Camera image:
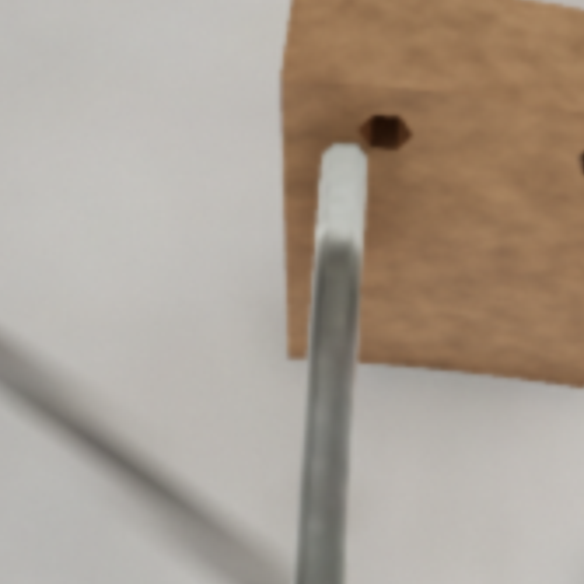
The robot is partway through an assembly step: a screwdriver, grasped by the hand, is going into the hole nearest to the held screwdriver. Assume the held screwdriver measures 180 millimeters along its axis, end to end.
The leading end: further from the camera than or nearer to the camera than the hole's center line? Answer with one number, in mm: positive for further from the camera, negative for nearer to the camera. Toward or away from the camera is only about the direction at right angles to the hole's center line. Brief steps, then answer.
Leading end at (344, 155), hole at (385, 132)
Gap along the axis ≈ 2.0 mm
Pushed straight in, it lands at (345, 146)
Its miss has a component of 16.4 px further from the camera
Scale that way ≈ 4.47 px/mm
Offset = 16.4 / 4.47 = 3.7 mm
Answer: 3.7

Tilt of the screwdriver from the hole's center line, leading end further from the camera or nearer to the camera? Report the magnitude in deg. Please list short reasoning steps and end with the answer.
If it were straight, the screwdriver would be seen about 47° from end-on
It's seen about 46° from end-on
Its tail end leans 47 - 46 = 1° nearer to the camera, so its leading end points further from the camera
Answer: 1° further
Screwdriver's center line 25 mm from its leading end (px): (335, 285)
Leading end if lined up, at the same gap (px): (384, 141)
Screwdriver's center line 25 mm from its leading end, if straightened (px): (334, 287)
